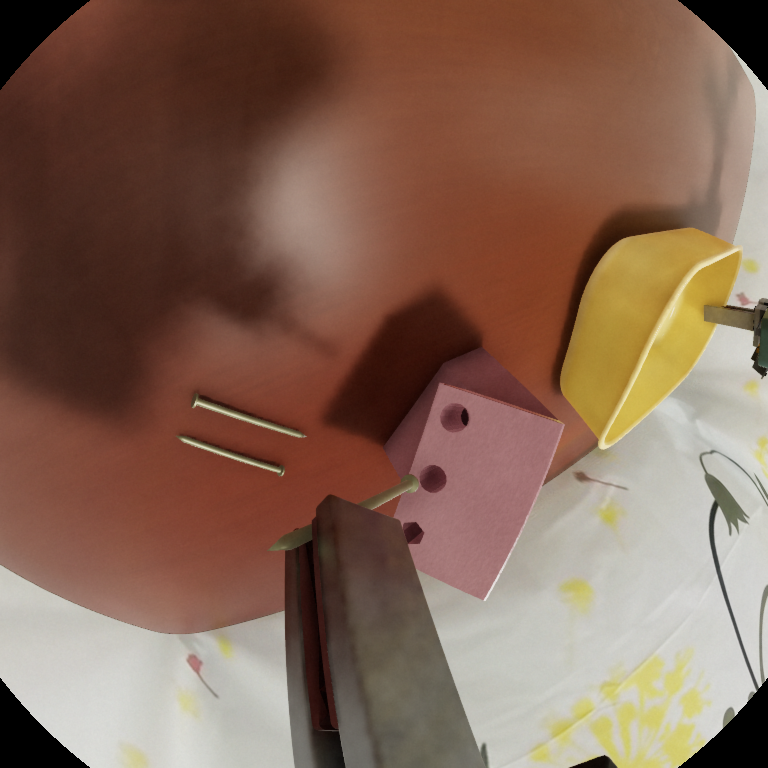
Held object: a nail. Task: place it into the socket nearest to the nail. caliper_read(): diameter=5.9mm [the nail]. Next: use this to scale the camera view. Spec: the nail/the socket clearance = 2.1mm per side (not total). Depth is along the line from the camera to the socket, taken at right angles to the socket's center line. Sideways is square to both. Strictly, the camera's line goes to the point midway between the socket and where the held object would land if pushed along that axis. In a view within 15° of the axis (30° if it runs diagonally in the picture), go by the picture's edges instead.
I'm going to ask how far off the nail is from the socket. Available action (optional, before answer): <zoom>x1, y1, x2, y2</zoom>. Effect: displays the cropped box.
<zoom>360, 430, 480, 550</zoom>
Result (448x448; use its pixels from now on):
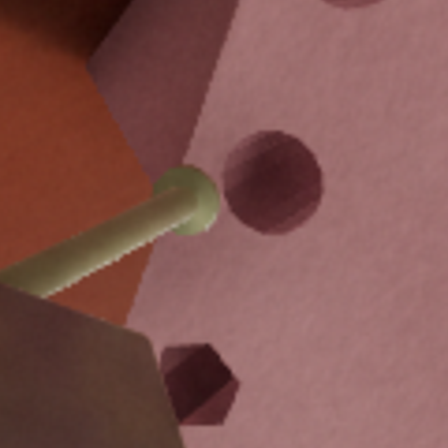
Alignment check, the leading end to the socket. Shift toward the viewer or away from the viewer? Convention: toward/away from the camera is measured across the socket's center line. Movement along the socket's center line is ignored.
toward
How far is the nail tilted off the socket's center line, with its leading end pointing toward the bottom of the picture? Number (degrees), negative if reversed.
-0.9
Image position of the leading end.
(187, 199)
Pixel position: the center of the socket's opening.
(271, 182)
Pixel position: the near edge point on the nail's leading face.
(216, 184)
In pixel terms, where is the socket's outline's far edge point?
(227, 205)
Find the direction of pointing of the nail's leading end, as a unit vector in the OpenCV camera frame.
[0.46, 0.06, 0.88]
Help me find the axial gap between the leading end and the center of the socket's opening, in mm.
13.5
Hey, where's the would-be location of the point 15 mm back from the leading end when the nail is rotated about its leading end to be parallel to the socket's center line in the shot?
(108, 237)
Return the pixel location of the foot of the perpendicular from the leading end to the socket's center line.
(218, 212)
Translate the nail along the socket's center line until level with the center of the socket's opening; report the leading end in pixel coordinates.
(243, 171)
